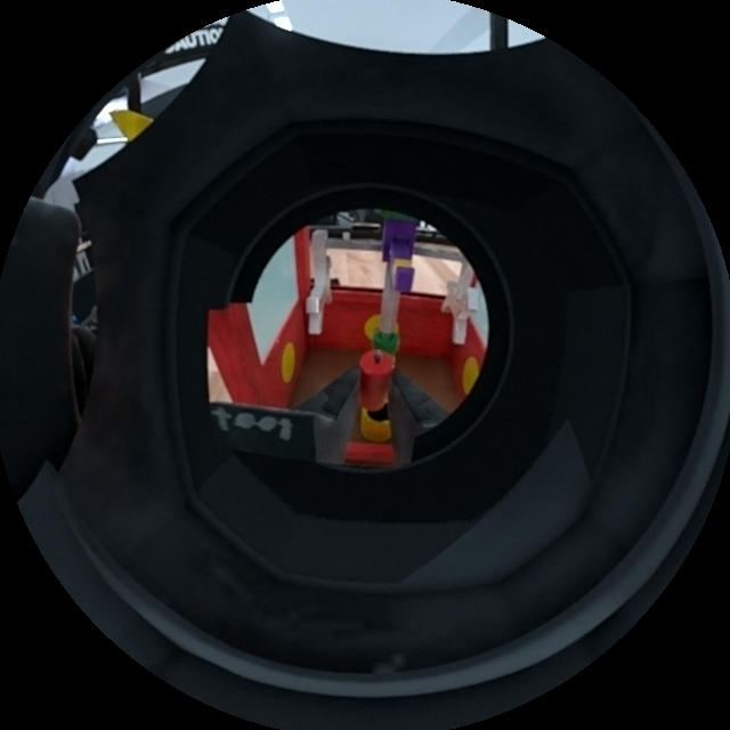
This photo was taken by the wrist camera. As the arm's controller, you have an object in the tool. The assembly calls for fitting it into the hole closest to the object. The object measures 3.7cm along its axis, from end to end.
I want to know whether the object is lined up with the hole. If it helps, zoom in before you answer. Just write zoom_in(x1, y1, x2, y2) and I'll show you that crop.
zoom_in(310, 330, 460, 480)
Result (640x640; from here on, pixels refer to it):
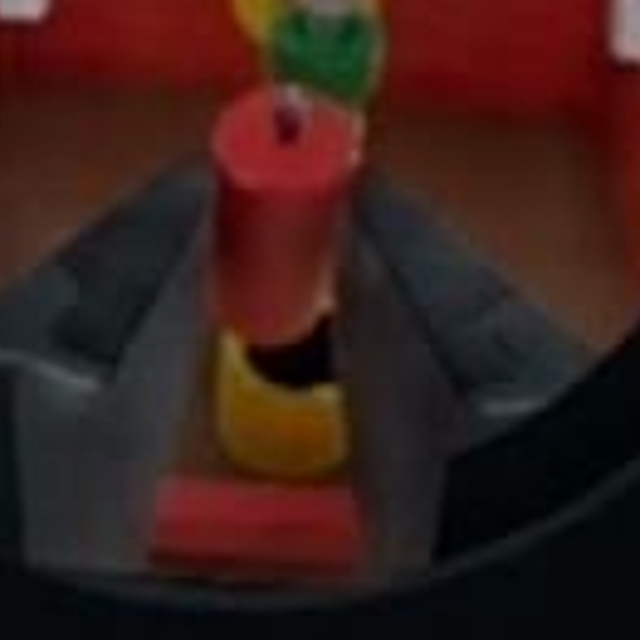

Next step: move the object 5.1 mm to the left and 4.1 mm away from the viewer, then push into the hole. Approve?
No. That move goes the wrong way. Swing the object's upper end 10.0° away from the viewer, pivoting on its lower end. Shift the object 5.1 mm to the right and 4.1 mm away from the viewer. Then slide it straight in.
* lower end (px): x=264, y=297
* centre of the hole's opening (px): x=298, y=345
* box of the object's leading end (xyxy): [207, 250, 321, 347]
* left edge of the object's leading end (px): x=208, y=289
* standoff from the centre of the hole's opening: 13.8 mm
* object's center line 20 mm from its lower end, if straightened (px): x=277, y=181
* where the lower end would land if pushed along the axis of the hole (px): x=257, y=364
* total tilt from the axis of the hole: 10.1°
